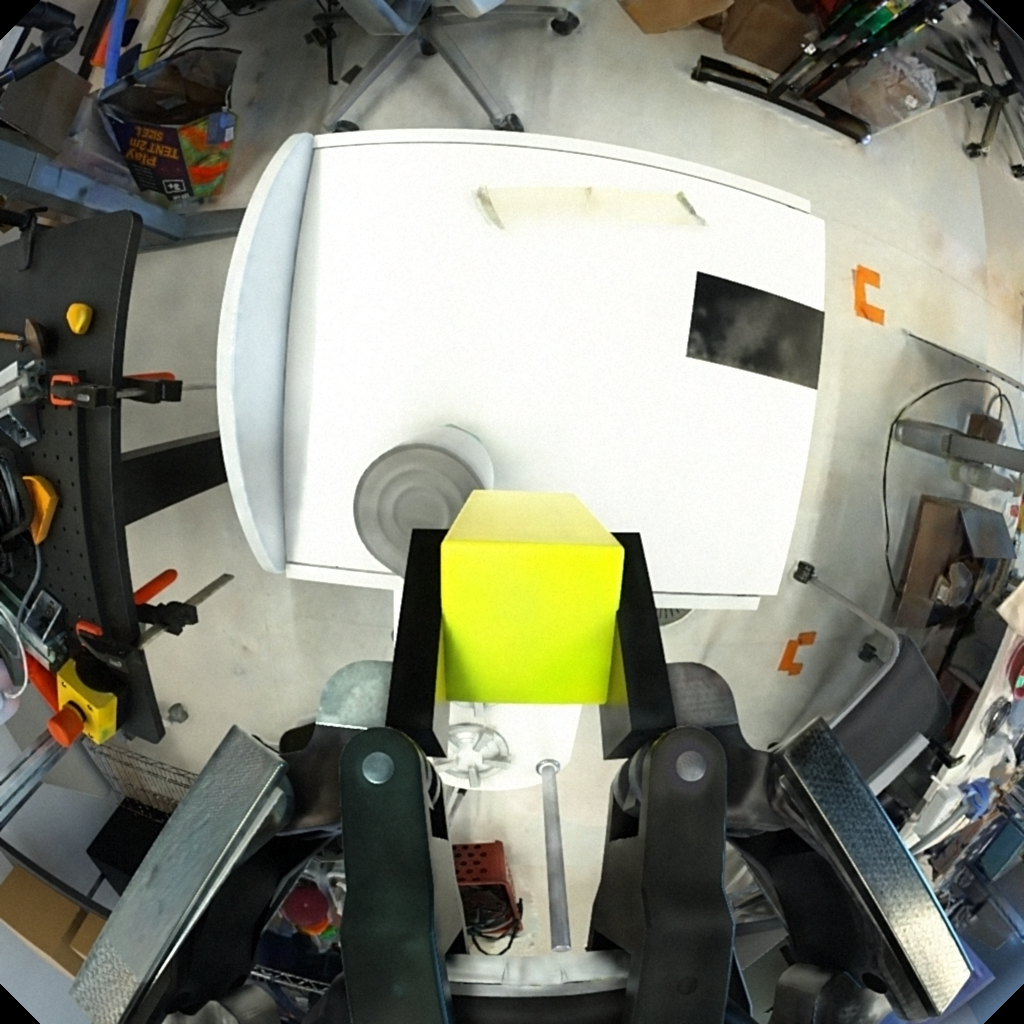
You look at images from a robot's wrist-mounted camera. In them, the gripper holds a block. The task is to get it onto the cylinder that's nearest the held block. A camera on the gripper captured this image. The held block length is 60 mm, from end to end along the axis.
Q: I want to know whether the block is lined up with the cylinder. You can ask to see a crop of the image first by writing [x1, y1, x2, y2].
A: [130, 360, 700, 930]
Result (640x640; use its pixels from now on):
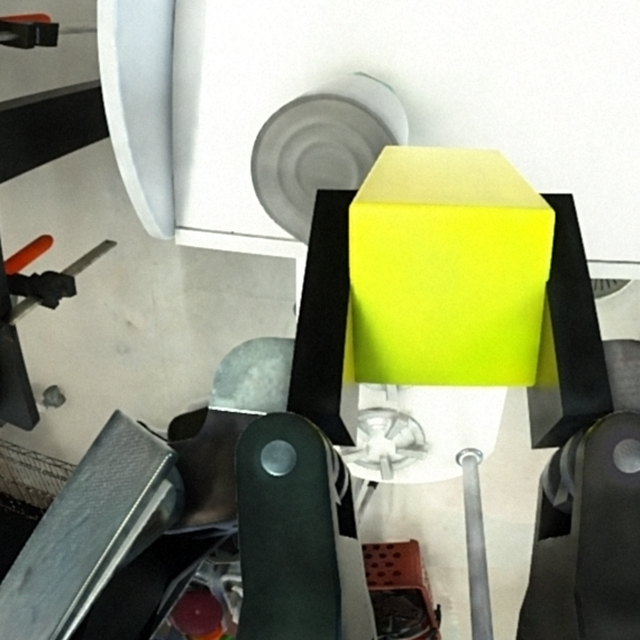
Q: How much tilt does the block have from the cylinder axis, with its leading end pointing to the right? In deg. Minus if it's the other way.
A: 2
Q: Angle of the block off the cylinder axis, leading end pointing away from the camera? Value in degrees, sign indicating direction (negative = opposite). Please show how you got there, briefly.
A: Leading end at (440, 204)
50 mm back along its center line: (446, 278)
If it were straight, that would be at (452, 300)
The difference has a component of 20.1 px nearer to the camera
At about 5.44 px/mm, that's 20.1 / 5.44 = 3.7 mm
Its back end leans asin(3.7 / 50) = 4° that way, so its leading end points further from the camera
Answer: 4
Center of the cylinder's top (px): (324, 175)
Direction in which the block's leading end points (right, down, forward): [0.00, -0.18, 0.98]
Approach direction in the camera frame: [-0.02, -0.26, 0.97]
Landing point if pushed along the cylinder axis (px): (439, 191)
